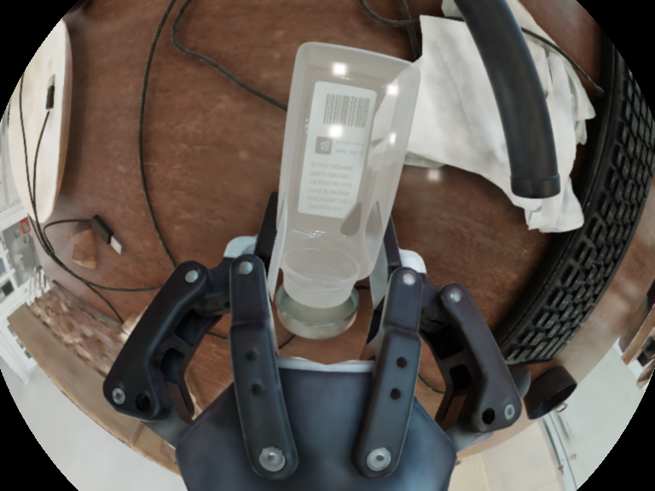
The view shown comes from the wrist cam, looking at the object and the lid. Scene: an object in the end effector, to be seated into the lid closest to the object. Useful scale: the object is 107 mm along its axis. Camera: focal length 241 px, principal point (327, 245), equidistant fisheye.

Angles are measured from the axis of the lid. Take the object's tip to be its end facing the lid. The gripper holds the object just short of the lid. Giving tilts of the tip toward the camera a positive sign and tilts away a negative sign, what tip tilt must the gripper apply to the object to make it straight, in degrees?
+3°

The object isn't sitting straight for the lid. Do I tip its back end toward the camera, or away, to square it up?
Away

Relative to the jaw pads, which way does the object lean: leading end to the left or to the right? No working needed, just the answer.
left

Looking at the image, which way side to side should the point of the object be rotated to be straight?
Right

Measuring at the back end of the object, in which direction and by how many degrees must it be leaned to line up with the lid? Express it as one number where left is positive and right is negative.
+5°

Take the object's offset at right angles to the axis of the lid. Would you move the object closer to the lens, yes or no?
Yes

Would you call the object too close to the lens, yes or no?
No

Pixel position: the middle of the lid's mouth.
(317, 296)

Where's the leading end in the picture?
(317, 284)

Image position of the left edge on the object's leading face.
(283, 279)

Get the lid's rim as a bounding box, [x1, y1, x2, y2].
[278, 275, 357, 323]

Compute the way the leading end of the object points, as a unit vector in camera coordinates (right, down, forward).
[-0.15, 0.86, 0.49]

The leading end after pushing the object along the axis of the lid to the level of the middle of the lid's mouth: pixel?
(317, 293)
